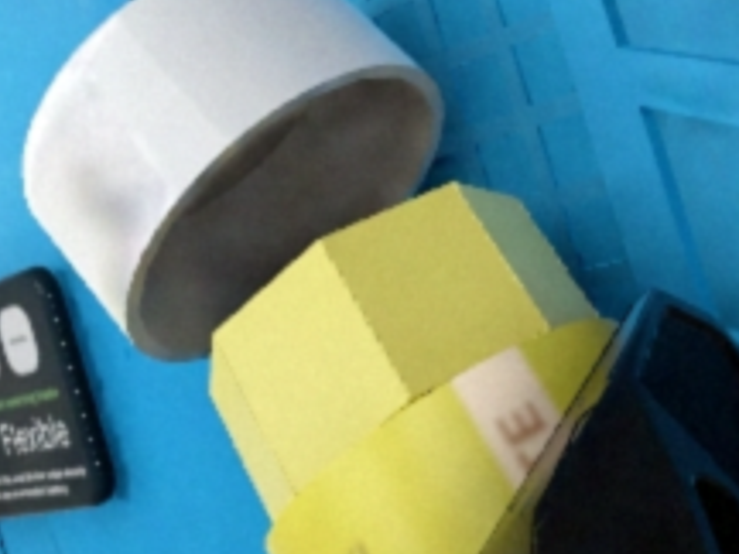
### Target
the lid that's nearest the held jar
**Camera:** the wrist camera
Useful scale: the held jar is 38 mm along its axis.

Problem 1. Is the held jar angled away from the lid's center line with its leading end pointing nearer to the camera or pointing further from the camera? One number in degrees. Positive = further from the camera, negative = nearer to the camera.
-1
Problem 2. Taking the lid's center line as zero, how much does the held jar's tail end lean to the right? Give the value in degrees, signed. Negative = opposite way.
-11
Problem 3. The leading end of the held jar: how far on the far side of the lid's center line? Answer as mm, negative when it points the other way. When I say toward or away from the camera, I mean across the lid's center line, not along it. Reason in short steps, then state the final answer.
Leading end at (365, 293), lid at (297, 218)
Gap along the axis ≈ 9.6 mm
Pushed straight in, it lands at (297, 219)
Its miss has a component of 0.3 px further from the camera
Scale that way ≈ 4.96 px/mm
Offset = 0.3 / 4.96 = 0.1 mm
Answer: 0.1
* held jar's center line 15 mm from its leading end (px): (455, 447)
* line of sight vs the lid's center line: 64°
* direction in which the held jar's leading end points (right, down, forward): [-0.51, -0.74, 0.44]
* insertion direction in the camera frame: [-0.66, -0.61, 0.43]
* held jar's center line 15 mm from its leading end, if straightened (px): (484, 423)
